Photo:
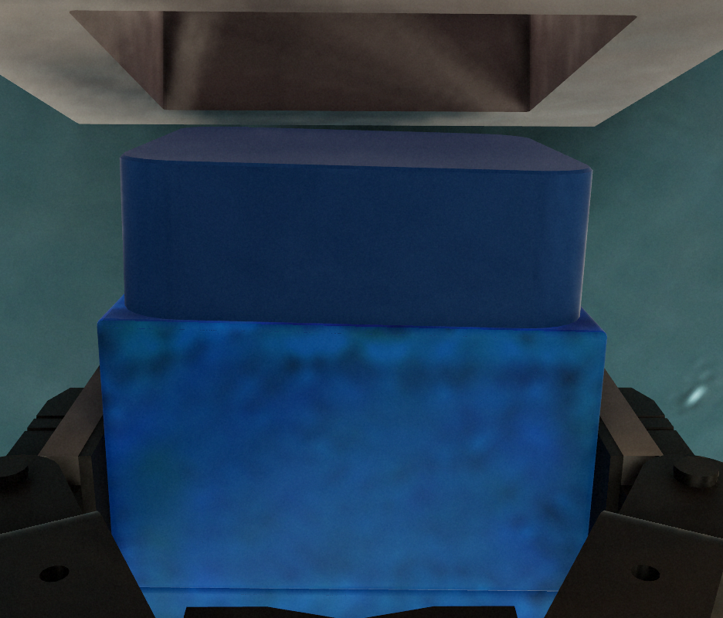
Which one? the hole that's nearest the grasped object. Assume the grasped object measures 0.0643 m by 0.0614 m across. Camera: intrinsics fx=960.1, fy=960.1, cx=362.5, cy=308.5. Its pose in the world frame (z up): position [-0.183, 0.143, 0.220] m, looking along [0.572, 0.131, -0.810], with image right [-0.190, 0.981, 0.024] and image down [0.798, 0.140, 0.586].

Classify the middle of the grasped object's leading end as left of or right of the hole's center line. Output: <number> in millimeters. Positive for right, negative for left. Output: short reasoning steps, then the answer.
Leading end at x=356, y=142, hole at x=350, y=72
Gap along the axis ≈ 9.4 mm
Pushed straight in, it lands at x=356, y=79
Its miss has a component of 5.7 px right
Scale that way ≈ 6.76 px/mm
Offset = 5.7 / 6.76 = 0.8 mm
Final answer: 0.8
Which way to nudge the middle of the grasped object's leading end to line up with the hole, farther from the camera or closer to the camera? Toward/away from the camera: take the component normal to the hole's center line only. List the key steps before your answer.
Leading end at x=356, y=142, hole at x=350, y=72
Gap along the axis ≈ 9.4 mm
Pushed straight in, it lands at x=356, y=79
Its miss has a component of 6.5 px farther from the camera
Scale that way ≈ 1.46 px/mm
Offset = 6.5 / 1.46 = 4.5 mm
Final answer: Closer
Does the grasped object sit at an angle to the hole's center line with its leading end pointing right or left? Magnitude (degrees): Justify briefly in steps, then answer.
Leading end at x=356, y=142
50 mm back along its center line: x=351, y=451
If it were straight, that would be at x=356, y=472
The difference has a component of 4.9 px left
At about 6.34 px/mm, that's 4.9 / 6.34 = 0.8 mm
Its rear end leans asin(0.8 / 50) = 1° that way, so its leading end points right
Final answer: 1° right
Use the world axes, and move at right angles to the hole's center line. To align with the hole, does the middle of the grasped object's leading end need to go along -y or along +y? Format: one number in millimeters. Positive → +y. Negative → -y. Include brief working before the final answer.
Move right ≈ -0.8 mm, along [-0.18, 0.98, 0.02]
Move farther from the camera ≈ -4.5 mm, along [0.55, 0.12, -0.83]
y: -0.8 × 0.98 + -4.5 × 0.12 = -1.3 mm
Final answer: -1.3
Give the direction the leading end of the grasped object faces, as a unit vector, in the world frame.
[-0.92, -0.15, -0.36]
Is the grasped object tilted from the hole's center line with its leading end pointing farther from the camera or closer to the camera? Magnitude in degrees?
13° closer
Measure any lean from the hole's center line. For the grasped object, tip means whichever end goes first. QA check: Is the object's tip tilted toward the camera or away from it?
The tip is tilted 13° toward the camera.
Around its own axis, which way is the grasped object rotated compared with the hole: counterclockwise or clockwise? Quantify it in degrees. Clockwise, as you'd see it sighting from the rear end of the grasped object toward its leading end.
1° counterclockwise
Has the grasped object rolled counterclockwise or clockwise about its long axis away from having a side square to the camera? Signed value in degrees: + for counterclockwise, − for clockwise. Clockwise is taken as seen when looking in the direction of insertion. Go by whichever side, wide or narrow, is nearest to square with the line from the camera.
0
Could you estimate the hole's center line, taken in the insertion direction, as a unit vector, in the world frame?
[-0.81, -0.14, -0.56]
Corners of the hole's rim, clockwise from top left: x=66, y=10, x=639, y=15, x=528, y=112, x=164, y=110
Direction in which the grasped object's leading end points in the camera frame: [0.02, -0.97, -0.25]
